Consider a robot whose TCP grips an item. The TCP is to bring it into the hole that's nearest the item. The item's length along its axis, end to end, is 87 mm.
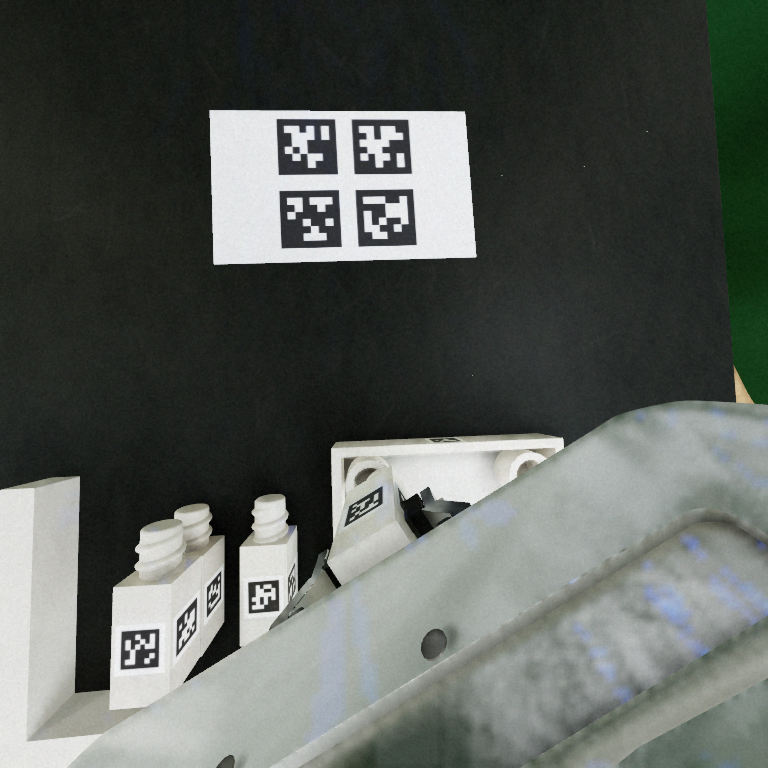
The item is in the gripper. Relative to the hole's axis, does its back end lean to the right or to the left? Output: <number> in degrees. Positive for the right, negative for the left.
-4

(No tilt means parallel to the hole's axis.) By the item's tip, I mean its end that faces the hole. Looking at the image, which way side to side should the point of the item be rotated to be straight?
Left

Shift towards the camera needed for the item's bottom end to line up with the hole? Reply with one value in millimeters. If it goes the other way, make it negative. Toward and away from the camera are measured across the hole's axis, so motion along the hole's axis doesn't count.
-0.8

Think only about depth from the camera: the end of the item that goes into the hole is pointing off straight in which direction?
Toward the camera

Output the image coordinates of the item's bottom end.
(383, 482)

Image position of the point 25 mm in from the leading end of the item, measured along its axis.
(382, 499)

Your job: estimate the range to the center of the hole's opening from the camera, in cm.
20.8 cm

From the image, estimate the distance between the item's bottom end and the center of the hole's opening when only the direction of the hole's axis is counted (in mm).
2.7

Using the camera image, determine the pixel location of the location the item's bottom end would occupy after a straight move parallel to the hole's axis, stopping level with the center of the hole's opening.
(382, 481)
